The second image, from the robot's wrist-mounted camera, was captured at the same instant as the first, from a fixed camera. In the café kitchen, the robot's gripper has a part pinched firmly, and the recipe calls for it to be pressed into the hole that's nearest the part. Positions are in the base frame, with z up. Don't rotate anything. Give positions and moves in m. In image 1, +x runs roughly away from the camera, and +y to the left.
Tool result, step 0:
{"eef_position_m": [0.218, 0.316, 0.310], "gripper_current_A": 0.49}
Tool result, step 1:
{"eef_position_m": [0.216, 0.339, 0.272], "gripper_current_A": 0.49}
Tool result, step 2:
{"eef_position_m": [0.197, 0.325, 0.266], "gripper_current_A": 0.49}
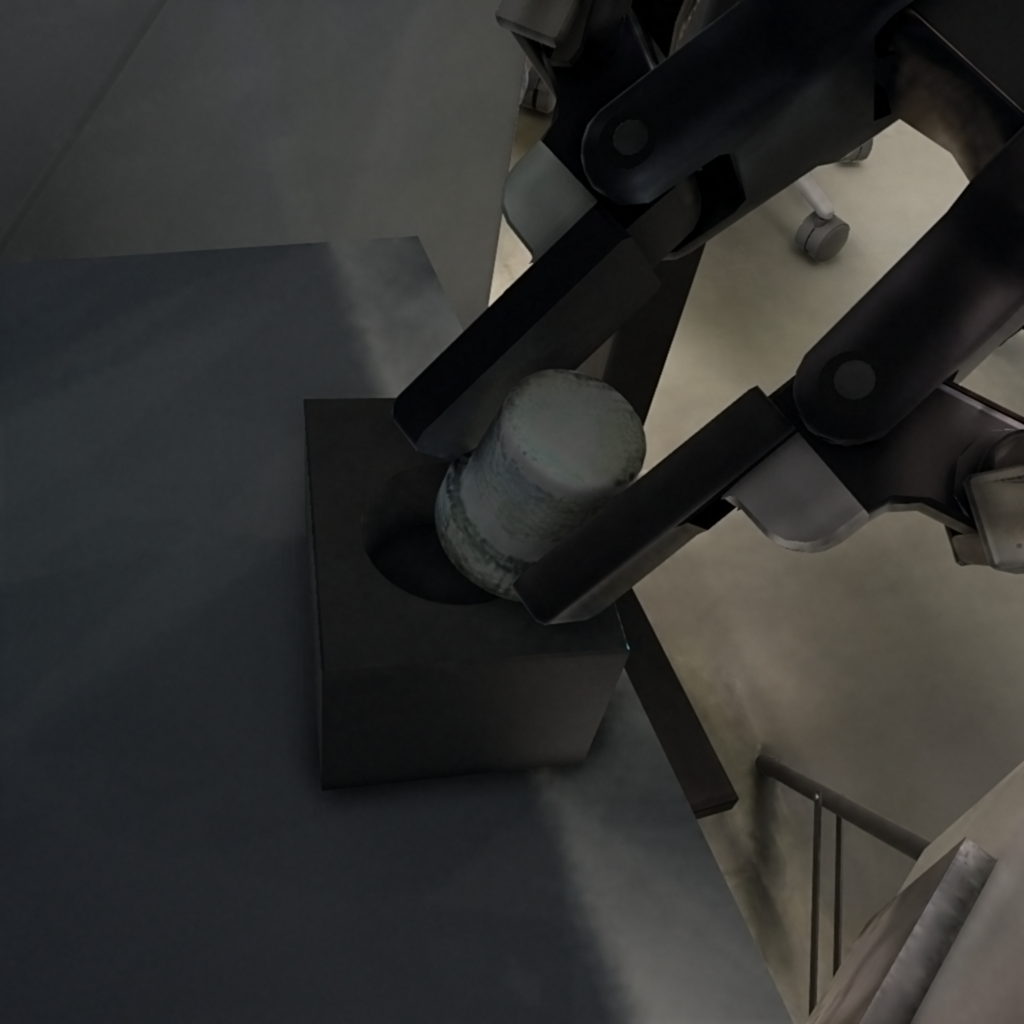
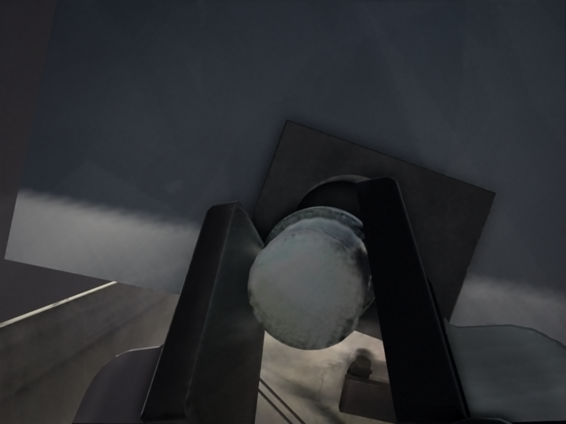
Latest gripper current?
0.49 A
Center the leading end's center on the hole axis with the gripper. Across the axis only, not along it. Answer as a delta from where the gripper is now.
[0.003, 0.009, 0.000]
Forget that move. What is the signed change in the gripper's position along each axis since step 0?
[-0.021, 0.009, -0.044]
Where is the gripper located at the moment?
[0.197, 0.325, 0.266]
